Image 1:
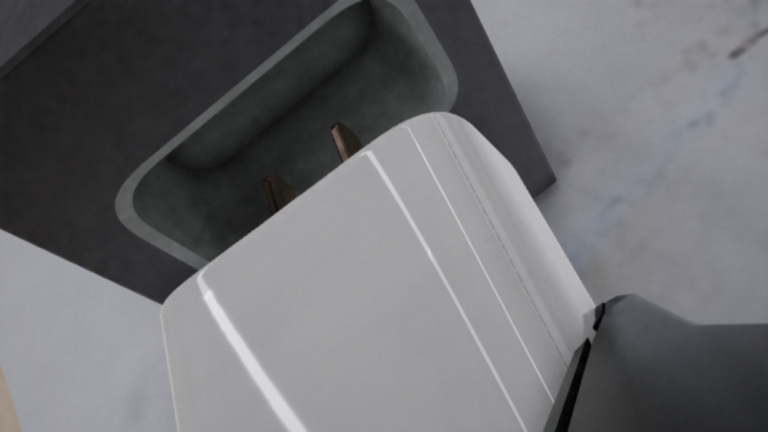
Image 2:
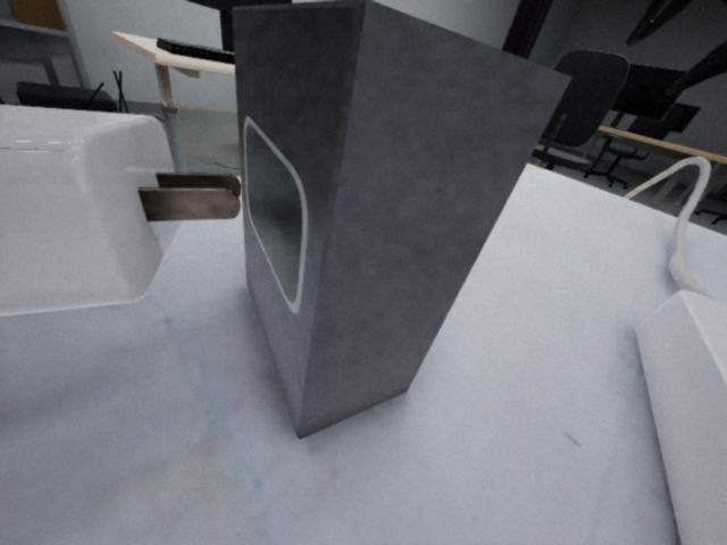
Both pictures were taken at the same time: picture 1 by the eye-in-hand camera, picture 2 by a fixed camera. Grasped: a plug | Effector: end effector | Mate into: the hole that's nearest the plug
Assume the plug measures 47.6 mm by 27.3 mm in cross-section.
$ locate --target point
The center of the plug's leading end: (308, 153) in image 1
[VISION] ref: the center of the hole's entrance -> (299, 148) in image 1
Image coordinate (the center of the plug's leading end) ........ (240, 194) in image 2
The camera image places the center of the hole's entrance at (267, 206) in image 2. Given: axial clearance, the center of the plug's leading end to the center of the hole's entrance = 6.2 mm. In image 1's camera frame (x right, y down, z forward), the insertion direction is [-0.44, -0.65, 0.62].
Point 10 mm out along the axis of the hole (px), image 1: (323, 187)
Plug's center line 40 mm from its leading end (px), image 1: (400, 410)
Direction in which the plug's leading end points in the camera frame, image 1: [-0.32, -0.78, 0.54]
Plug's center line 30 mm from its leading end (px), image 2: (71, 195)
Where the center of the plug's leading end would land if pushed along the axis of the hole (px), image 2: (268, 194)
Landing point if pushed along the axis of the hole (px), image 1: (293, 129)
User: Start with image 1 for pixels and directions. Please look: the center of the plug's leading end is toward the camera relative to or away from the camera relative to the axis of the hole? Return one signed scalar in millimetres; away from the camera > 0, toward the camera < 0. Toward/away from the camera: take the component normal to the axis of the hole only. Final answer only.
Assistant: -3.9
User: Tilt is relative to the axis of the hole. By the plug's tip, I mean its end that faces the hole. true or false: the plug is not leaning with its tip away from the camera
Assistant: true
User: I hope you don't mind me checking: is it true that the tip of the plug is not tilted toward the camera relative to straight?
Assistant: No
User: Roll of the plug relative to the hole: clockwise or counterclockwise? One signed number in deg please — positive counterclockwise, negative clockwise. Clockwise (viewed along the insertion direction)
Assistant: 8
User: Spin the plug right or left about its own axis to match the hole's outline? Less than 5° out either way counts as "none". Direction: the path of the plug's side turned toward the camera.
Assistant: Right
